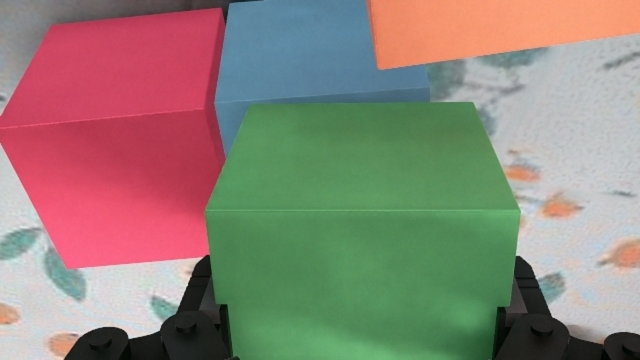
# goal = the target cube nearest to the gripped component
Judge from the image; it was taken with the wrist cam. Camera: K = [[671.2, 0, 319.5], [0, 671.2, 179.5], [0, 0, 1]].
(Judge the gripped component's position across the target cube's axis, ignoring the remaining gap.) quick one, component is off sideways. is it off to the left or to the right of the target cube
to the right

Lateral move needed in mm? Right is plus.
-11 mm

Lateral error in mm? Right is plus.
11 mm

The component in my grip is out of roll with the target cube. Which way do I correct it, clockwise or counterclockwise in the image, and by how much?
Counterclockwise, by 2°.

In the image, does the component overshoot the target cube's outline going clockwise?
Yes.

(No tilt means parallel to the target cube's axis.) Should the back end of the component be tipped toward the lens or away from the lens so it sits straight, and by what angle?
Away from the lens, 15°

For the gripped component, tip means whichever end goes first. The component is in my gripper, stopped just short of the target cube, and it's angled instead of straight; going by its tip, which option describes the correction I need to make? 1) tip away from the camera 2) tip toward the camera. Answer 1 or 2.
2

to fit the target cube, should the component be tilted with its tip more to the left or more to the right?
left

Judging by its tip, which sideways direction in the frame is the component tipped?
Right
